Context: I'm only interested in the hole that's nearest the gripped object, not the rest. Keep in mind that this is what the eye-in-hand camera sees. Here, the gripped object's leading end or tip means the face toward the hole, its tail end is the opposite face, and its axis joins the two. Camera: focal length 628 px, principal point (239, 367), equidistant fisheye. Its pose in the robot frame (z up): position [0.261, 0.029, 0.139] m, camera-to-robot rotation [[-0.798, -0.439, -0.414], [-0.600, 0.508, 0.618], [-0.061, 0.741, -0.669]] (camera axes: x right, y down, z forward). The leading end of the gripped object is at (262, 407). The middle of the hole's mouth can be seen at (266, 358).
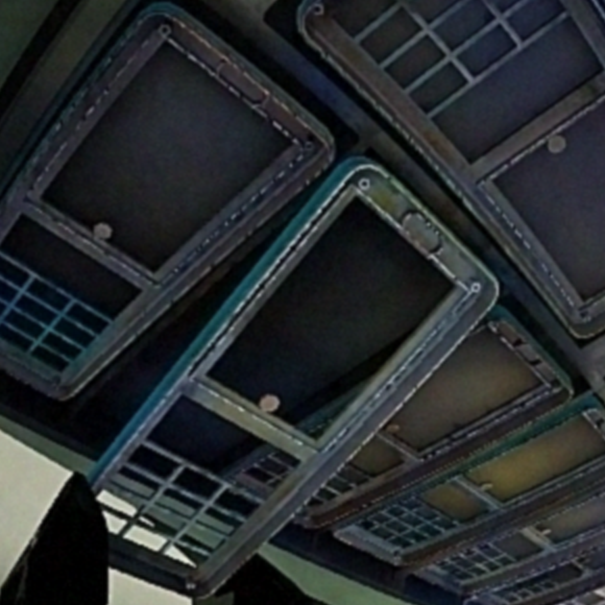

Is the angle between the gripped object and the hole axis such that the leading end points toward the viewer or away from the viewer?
Away

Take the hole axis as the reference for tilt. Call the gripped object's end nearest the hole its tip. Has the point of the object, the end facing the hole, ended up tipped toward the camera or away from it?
Away from it

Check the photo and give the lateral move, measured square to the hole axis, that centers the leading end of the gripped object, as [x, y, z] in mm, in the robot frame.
[-6.9, 8.2, 0.0]

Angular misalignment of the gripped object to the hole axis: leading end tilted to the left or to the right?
Left

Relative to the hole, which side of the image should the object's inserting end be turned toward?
Right

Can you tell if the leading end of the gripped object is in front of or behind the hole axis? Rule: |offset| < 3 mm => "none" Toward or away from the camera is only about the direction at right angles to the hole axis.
In front

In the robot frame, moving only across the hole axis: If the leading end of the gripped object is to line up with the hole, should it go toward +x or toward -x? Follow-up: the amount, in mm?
-x, 6.9 mm

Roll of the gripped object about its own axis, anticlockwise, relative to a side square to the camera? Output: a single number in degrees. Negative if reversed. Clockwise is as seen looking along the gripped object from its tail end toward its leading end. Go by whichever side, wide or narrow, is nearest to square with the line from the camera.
33

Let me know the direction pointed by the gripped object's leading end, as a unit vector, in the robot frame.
[0.01, 0.38, -0.93]

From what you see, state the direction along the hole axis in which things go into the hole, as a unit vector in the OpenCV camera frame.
[0.06, -0.74, 0.67]

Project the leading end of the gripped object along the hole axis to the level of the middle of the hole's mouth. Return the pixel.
(265, 333)
